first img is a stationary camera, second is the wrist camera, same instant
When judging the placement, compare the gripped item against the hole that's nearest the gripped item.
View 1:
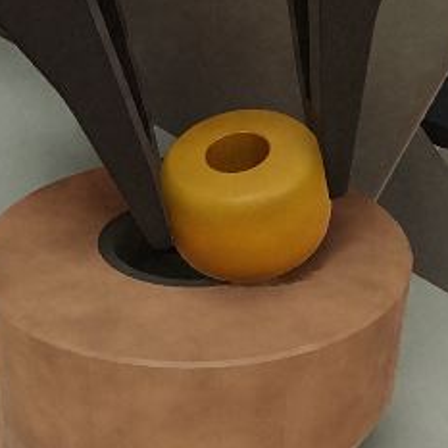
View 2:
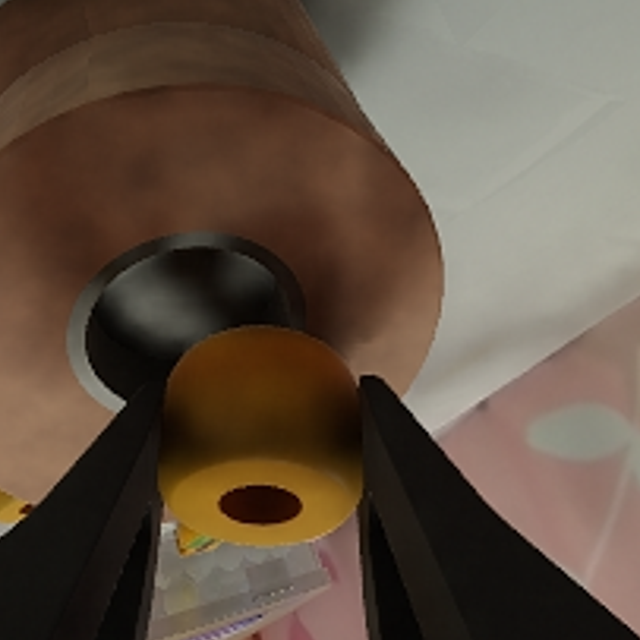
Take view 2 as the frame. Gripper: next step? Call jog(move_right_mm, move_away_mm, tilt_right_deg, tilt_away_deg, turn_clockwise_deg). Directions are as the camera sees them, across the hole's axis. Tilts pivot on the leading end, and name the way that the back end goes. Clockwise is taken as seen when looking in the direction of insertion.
jog(-9.4, -7.4, 13, -12, 0)
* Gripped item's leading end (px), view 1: (252, 235)
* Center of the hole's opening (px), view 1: (193, 238)
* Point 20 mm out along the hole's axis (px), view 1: (192, 134)
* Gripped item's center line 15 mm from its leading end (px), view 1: (240, 168)
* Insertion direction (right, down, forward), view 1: [0.01, 0.83, 0.55]
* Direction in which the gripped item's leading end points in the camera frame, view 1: [0.19, 0.66, 0.73]
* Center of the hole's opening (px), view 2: (190, 333)
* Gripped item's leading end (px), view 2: (262, 373)
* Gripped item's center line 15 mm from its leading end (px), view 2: (260, 478)
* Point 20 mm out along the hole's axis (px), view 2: (205, 448)
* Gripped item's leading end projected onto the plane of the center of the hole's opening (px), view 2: (258, 356)
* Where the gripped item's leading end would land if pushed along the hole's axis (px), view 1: (252, 252)
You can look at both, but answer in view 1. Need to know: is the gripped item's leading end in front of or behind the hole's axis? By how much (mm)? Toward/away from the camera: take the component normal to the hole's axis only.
In front, 5 mm
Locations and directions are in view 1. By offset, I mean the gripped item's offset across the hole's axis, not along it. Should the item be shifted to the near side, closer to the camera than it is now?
No
